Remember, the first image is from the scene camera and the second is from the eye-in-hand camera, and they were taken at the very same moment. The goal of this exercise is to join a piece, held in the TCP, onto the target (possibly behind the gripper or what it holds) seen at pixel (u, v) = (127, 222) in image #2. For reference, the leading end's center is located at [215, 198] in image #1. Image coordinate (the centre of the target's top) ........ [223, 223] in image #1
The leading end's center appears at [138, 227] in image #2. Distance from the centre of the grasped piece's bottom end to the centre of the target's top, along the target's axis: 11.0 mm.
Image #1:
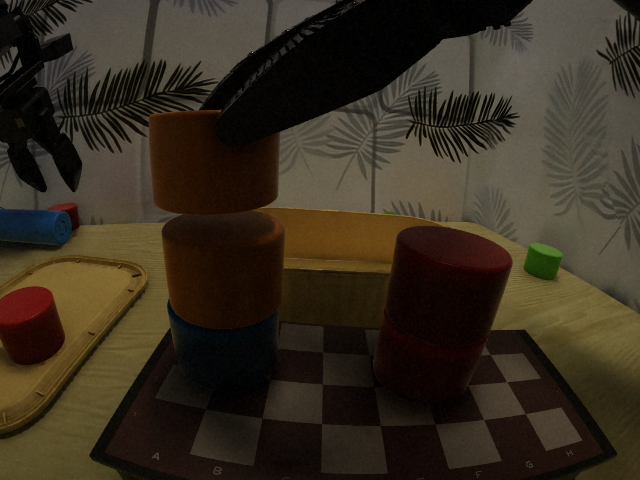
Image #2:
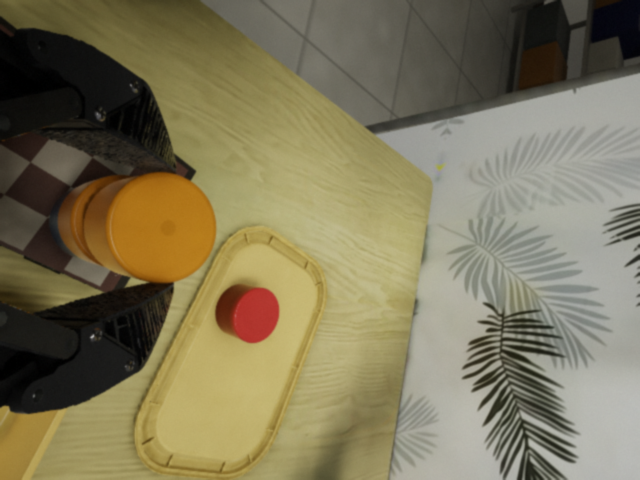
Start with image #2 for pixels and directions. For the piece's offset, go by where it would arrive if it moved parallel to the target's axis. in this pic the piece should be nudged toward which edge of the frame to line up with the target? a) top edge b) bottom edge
a
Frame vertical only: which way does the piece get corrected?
Toward the top
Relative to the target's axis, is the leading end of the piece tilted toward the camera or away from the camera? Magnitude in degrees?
toward, 2°
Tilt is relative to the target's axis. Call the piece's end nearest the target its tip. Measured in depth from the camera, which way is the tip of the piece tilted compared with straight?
Toward the camera
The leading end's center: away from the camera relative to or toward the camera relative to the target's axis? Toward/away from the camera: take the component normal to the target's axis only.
away
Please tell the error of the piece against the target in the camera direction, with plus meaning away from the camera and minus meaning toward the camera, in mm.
+3 mm
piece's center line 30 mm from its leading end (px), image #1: [214, 127]
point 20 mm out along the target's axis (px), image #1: [223, 177]
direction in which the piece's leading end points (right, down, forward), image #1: [-0.06, 0.93, 0.36]
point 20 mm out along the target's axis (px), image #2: [139, 222]
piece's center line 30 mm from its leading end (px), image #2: [162, 228]
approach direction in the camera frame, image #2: [-0.70, -0.04, 0.71]
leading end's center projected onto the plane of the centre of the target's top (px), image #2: [132, 227]
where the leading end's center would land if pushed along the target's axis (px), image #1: [216, 222]
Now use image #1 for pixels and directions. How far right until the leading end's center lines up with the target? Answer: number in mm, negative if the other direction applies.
3
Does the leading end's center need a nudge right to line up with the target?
yes
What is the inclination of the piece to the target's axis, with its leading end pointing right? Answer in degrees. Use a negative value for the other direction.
1
